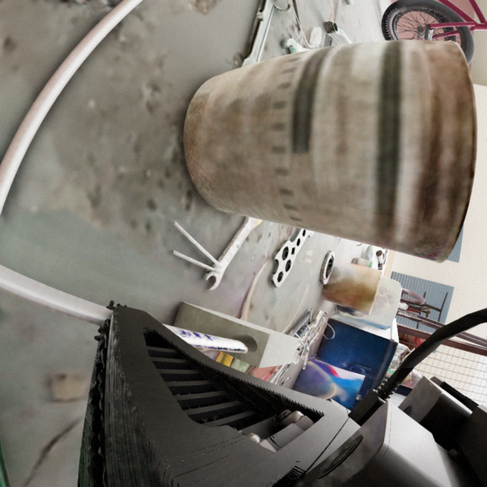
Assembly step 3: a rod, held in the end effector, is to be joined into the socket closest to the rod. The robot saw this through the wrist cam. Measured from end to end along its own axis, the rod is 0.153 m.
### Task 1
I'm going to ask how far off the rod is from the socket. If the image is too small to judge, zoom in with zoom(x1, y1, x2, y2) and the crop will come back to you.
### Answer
zoom(170, 280, 280, 390)
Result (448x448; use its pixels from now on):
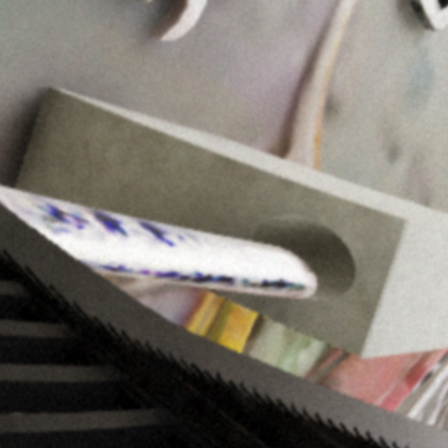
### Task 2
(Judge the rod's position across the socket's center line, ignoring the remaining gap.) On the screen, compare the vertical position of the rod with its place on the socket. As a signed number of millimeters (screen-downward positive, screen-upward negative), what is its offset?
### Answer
+2.4 mm
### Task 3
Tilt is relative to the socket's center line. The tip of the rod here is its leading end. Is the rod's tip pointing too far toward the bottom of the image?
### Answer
Yes
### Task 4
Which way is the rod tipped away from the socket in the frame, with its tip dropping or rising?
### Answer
dropping
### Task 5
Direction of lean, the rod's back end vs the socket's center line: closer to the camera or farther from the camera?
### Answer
farther
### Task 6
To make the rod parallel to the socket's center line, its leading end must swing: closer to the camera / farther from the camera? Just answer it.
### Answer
farther
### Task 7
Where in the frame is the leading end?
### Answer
[284, 271]
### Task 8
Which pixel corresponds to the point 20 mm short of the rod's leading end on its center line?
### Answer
[195, 257]
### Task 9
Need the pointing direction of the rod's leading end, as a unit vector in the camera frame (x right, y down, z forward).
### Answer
[0.55, 0.41, 0.73]
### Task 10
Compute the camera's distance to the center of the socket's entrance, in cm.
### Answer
15.4 cm
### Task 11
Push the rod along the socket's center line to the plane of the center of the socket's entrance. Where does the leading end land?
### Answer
[300, 273]
